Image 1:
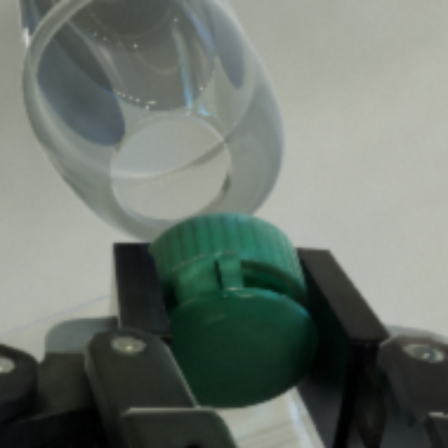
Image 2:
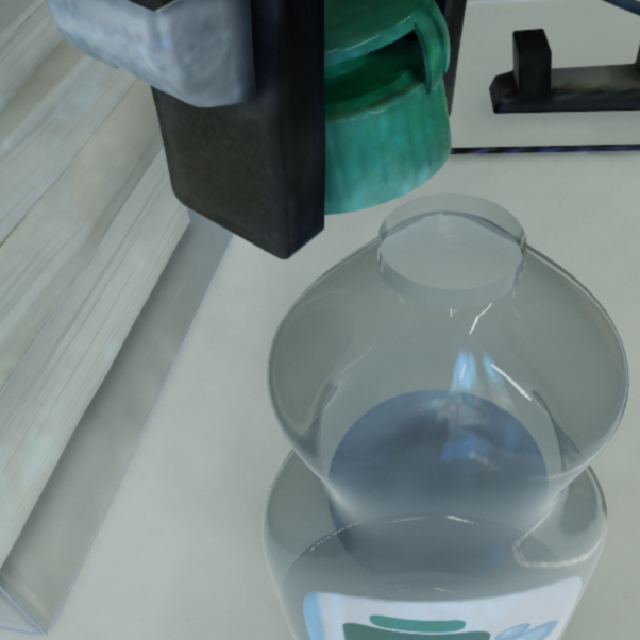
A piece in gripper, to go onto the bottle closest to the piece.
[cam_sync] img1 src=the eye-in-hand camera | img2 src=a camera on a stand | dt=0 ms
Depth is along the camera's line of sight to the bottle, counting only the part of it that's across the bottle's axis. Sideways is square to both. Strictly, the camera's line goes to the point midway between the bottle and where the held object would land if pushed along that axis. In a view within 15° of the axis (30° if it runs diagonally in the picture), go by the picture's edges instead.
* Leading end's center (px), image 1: x=216, y=274
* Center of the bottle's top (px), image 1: x=169, y=167
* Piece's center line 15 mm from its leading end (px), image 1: x=228, y=332
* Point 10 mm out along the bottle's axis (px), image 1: x=175, y=188
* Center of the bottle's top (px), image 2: x=449, y=257
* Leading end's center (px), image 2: x=349, y=159
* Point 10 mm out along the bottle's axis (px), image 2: x=453, y=209
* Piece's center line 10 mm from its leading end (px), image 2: x=334, y=94
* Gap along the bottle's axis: 18.9 mm
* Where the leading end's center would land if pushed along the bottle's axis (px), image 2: x=355, y=255
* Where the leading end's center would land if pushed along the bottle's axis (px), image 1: x=201, y=227
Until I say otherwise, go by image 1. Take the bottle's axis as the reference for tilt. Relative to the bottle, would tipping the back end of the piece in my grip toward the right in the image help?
Yes
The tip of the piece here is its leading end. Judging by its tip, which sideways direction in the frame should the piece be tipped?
Left
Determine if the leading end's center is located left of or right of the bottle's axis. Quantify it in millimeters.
2.6 mm right
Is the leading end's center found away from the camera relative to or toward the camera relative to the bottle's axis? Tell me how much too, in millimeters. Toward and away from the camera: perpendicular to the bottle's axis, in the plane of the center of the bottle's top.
15.2 mm away
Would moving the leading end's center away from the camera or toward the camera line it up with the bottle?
Toward
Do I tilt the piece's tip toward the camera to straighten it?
No.
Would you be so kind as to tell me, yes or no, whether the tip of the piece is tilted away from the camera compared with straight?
No
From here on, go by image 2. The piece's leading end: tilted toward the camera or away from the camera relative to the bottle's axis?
Toward
